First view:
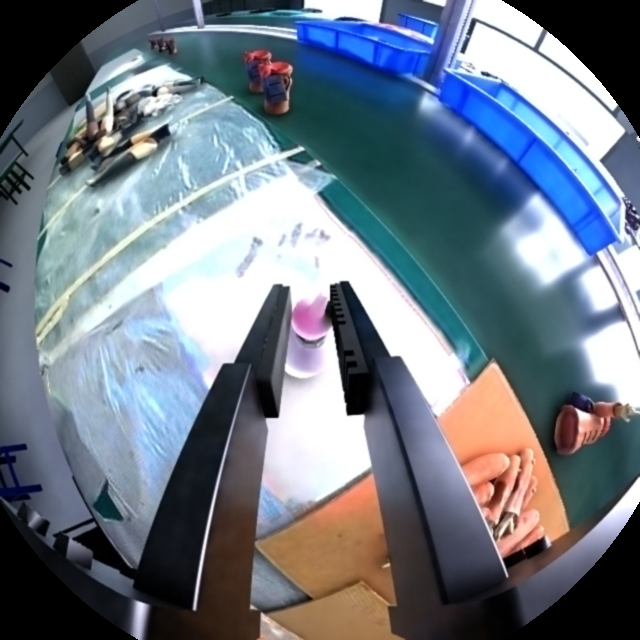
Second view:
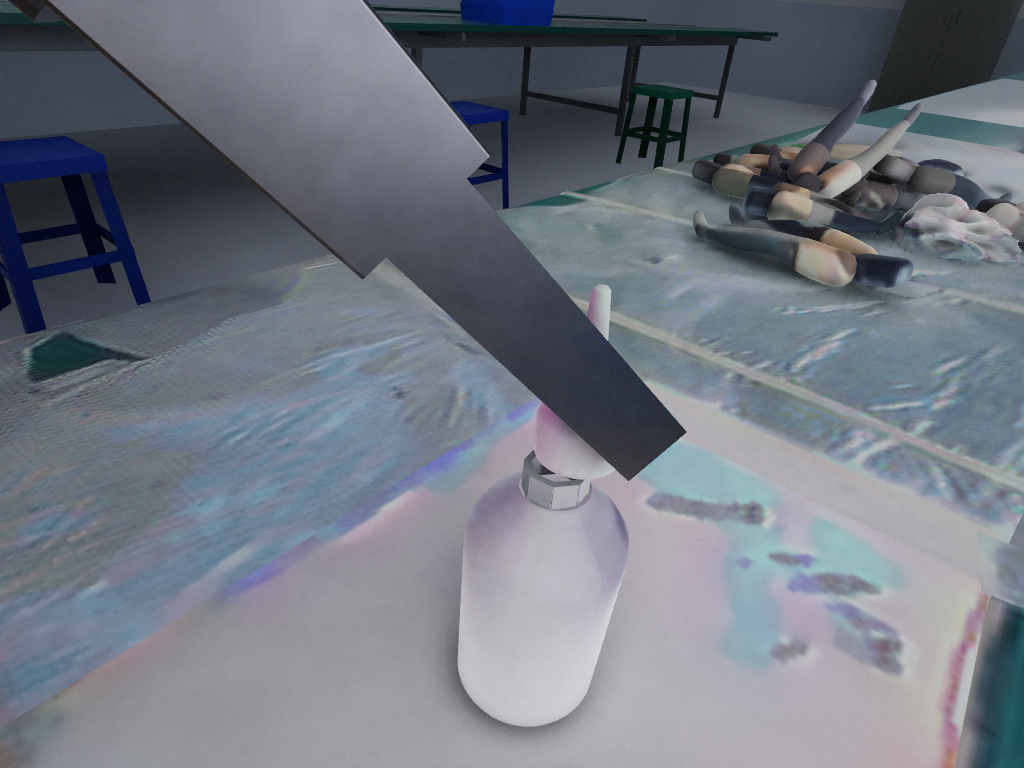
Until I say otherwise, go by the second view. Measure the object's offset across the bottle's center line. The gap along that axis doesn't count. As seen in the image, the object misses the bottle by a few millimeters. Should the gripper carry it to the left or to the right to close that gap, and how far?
To the left, 3.3 mm
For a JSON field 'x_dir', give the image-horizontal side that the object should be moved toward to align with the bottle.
left
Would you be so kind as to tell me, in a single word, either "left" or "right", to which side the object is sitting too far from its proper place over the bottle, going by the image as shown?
right
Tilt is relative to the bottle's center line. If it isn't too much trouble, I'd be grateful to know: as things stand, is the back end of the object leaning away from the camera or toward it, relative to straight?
Toward
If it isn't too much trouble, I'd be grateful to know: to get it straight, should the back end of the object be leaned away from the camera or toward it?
Away
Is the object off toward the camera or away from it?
away
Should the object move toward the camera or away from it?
toward
